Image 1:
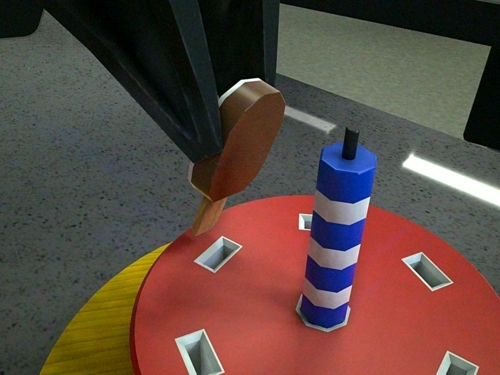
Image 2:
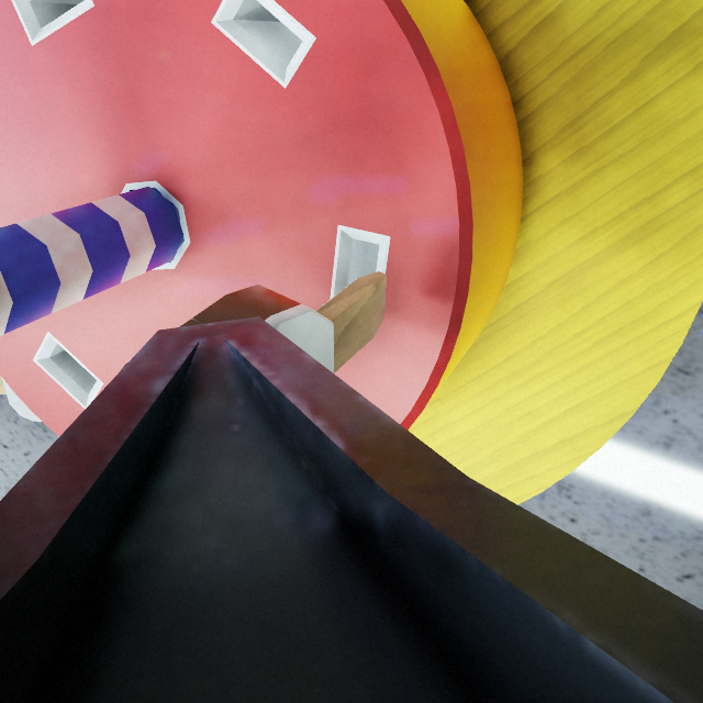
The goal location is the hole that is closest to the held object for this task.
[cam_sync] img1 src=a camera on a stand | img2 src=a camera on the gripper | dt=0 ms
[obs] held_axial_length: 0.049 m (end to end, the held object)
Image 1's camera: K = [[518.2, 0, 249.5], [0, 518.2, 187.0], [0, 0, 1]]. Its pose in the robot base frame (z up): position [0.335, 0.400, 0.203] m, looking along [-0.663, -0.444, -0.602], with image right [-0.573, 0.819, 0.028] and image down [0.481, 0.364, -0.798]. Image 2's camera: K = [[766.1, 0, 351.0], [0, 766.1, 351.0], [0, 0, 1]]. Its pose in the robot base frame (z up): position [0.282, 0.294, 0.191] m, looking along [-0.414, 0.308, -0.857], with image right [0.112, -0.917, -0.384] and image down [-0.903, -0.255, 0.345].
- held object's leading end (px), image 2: (382, 294)
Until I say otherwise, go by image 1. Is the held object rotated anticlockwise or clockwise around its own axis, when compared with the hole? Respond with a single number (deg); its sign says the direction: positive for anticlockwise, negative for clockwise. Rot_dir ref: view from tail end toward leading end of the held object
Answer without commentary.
-3
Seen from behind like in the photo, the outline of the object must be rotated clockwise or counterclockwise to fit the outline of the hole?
counterclockwise
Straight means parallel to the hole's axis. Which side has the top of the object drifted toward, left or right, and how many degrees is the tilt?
Right, 20°
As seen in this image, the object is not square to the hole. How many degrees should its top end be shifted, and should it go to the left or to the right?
20 degrees, to the left
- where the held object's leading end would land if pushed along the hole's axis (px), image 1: (201, 246)
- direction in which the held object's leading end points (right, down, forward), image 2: [0.58, -0.52, 0.62]
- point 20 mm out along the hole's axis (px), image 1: (218, 202)
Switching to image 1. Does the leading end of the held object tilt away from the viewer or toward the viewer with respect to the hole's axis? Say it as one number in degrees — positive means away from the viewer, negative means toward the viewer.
-5
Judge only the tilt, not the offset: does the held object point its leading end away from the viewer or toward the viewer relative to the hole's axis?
toward
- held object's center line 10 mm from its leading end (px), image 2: (338, 331)
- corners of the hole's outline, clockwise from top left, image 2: (344, 233), (382, 242), (371, 320), (335, 310)
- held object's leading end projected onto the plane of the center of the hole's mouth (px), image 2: (397, 282)
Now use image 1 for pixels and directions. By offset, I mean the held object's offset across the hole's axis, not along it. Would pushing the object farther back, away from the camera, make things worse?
Yes
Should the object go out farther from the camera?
No
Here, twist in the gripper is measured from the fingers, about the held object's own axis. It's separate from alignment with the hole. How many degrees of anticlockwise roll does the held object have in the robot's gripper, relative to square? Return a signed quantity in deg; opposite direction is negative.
-2
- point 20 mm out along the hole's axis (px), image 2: (296, 320)
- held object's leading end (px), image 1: (201, 231)
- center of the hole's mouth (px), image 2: (358, 277)
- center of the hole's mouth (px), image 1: (218, 253)
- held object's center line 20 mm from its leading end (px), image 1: (223, 177)
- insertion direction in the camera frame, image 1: [-0.03, 0.80, 0.60]
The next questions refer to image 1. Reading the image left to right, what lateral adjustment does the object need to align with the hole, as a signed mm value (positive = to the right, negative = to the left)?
+5.0 mm
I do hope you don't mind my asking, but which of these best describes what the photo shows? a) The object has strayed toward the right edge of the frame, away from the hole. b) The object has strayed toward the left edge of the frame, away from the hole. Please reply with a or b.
b
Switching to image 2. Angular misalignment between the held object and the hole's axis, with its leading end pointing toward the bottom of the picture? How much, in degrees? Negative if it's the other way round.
-14
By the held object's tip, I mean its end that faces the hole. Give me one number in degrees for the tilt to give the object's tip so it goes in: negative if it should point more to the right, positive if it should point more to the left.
+14°
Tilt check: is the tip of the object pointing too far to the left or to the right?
right
